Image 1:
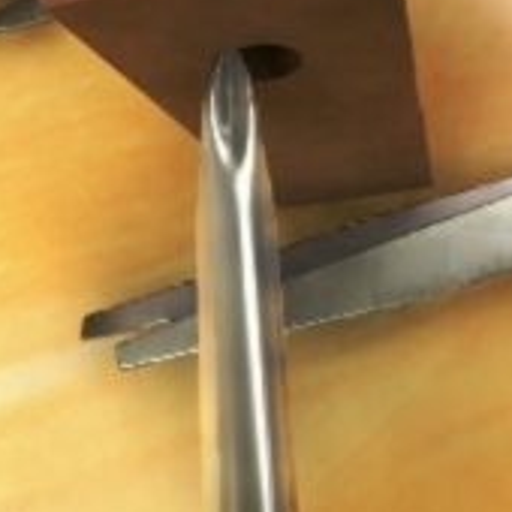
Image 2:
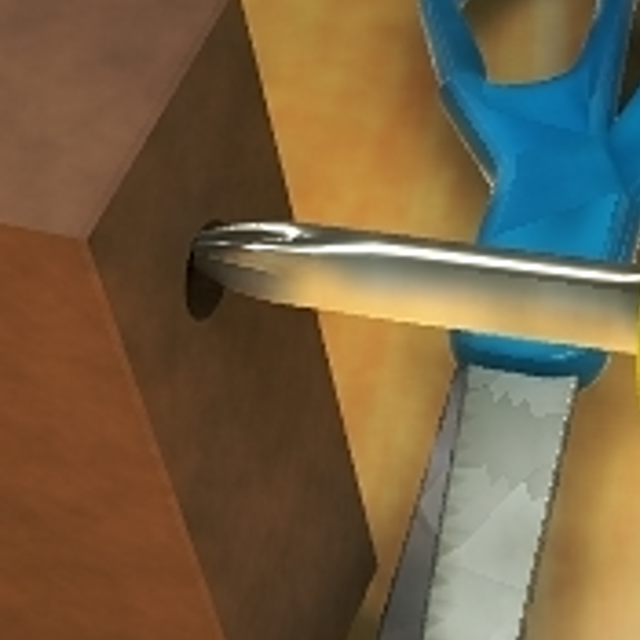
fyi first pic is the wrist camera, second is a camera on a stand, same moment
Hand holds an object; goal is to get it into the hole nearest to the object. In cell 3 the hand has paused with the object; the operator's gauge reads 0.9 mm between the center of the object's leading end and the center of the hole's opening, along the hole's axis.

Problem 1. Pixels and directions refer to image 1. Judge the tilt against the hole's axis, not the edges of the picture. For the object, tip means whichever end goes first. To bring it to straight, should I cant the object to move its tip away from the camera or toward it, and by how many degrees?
Tip toward the camera, 4°

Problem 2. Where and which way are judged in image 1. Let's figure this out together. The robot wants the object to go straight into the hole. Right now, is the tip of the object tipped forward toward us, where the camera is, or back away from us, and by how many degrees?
Back away from us, 4 degrees.

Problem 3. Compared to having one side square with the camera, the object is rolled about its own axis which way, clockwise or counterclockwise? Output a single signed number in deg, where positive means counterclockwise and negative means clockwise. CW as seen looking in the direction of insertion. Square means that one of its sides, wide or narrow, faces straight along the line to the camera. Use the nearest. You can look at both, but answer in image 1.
2

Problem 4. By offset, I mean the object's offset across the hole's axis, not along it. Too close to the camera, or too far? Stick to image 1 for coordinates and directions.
Too close.

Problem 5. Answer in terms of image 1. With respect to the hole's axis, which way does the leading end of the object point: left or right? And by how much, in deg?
1° right

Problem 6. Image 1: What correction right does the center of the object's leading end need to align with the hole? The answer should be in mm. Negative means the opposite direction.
2.9

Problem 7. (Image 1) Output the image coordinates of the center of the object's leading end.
(228, 57)

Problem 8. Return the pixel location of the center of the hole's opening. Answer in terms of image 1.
(260, 64)

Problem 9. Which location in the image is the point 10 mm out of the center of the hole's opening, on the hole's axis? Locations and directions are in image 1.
(270, 167)

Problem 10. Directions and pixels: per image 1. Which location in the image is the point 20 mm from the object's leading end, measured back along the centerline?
(238, 294)

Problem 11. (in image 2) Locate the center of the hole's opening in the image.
(208, 270)

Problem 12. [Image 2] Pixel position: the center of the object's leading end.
(198, 250)

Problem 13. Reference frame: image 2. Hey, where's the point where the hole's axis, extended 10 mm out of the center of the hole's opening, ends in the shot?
(328, 294)

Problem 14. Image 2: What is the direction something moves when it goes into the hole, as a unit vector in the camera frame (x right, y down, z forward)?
[-0.92, -0.20, 0.32]

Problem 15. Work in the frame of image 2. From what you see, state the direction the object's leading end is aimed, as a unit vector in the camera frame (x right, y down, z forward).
[-0.91, -0.16, 0.38]

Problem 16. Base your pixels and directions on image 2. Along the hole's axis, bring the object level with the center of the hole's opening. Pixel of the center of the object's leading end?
(186, 247)

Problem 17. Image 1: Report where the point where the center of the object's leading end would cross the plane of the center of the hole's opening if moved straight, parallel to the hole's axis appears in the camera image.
(227, 47)

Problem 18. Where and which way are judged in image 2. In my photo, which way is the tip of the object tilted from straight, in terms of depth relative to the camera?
Away from the camera

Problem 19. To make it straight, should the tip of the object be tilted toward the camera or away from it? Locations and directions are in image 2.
The tip should be tilted 3° toward the camera.
